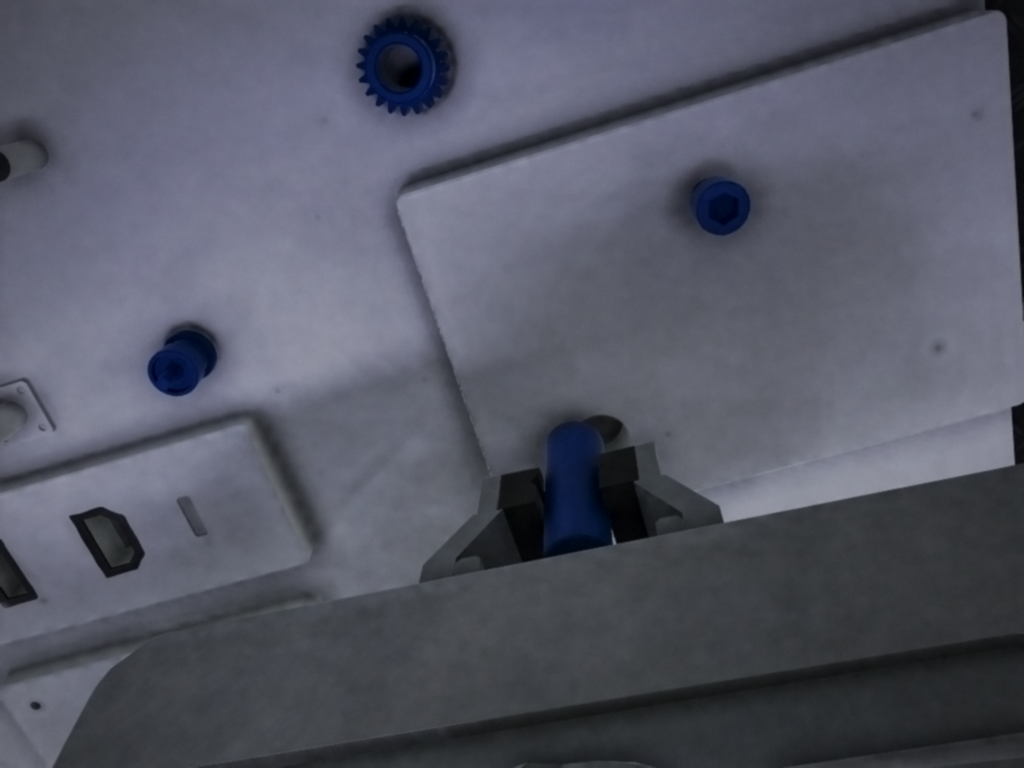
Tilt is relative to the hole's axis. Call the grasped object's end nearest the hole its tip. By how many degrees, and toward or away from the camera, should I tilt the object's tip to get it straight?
5 degrees, away from the camera.
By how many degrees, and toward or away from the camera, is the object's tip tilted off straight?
5 degrees, toward the camera.
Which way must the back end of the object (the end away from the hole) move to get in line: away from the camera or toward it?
Toward it
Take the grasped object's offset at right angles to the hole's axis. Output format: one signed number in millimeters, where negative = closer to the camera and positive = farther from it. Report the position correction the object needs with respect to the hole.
3
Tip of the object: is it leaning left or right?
Right.
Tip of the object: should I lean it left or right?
Left.
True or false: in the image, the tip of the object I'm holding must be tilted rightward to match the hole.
False
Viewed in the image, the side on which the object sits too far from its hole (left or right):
Left
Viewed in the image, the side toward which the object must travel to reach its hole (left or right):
Right
